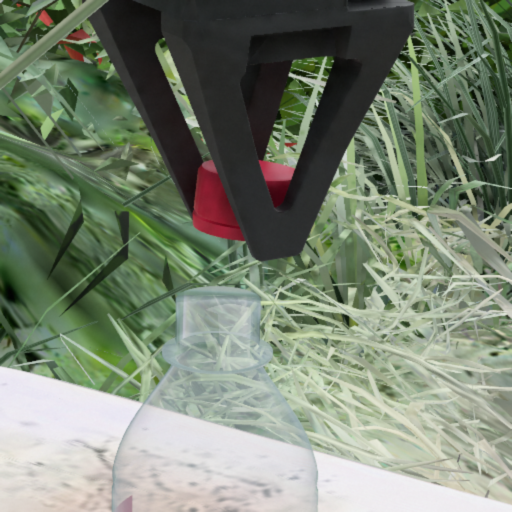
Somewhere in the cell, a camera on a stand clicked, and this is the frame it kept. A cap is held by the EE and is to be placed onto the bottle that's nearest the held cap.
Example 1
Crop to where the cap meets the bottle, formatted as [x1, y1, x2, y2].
[170, 160, 390, 380]
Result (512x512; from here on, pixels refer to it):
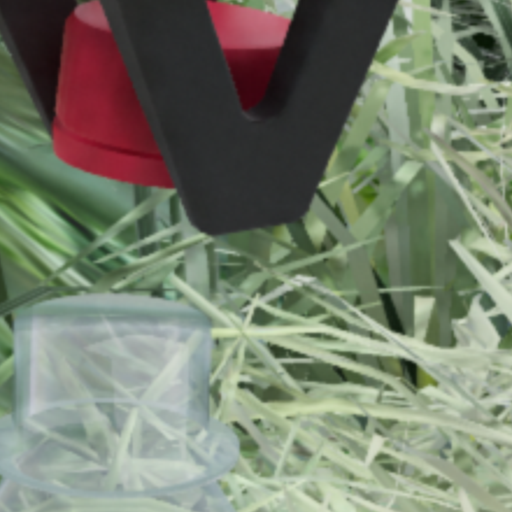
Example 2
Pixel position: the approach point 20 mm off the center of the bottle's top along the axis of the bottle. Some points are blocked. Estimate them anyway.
(115, 173)
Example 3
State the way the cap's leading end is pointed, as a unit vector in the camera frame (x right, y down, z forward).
[-0.10, 0.96, 0.25]
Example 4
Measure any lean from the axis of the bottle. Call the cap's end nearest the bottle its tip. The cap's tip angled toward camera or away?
toward
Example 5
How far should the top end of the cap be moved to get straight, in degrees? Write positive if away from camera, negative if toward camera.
-3°
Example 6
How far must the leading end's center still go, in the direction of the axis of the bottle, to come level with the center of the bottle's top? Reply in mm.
20.4 mm
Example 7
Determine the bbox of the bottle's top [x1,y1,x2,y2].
[14, 293, 212, 357]
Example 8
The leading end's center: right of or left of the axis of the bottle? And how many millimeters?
right, 7.9 mm
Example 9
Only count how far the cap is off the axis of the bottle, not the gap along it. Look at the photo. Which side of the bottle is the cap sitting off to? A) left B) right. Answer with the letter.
B
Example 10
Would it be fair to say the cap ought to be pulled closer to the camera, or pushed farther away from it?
pulled
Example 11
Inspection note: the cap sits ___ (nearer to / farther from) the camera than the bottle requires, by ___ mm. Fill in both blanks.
Farther from, 5.2 mm
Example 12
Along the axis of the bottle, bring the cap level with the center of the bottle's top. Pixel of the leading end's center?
(174, 312)
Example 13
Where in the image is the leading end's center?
(178, 159)
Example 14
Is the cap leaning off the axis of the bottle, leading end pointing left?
yes
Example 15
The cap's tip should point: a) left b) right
b
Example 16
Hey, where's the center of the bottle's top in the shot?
(112, 324)
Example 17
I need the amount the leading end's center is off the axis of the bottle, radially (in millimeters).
9.4 mm
